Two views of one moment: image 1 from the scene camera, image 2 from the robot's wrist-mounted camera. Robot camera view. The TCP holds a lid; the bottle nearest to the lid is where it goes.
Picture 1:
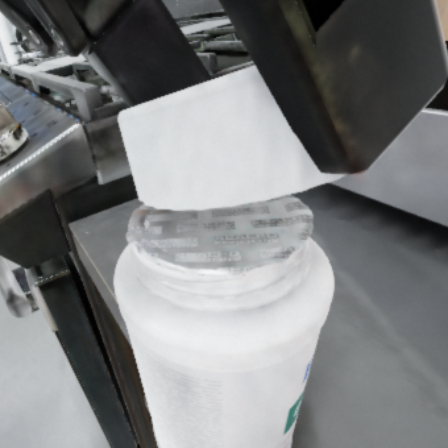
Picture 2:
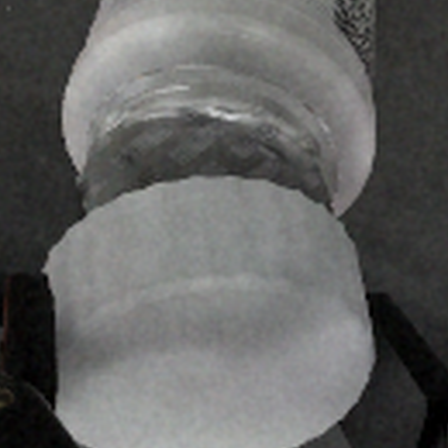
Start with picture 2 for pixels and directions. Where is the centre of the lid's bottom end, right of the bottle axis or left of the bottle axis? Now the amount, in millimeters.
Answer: right, 2.0 mm

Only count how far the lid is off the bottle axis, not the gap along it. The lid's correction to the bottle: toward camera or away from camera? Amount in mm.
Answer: Toward camera, 10.9 mm.

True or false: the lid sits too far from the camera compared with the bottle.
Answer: True

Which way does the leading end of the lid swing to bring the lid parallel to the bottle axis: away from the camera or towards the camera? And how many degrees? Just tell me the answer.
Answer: towards, 2°

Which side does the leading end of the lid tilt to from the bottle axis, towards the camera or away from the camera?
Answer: away
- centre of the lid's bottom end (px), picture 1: (246, 165)
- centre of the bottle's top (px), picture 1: (212, 215)
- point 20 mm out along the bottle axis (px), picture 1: (211, 126)
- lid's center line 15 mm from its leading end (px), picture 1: (235, 96)
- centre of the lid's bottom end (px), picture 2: (199, 289)
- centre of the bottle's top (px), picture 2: (203, 206)
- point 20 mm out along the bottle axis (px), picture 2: (182, 306)
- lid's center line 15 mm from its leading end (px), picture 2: (208, 366)
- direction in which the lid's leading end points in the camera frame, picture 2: [0.01, -0.70, 0.72]
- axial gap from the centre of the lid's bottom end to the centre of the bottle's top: 7.9 mm
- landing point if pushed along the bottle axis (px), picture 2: (206, 252)
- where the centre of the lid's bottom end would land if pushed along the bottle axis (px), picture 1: (245, 196)

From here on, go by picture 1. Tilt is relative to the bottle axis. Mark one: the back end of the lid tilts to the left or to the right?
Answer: left

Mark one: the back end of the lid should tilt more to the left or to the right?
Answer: right
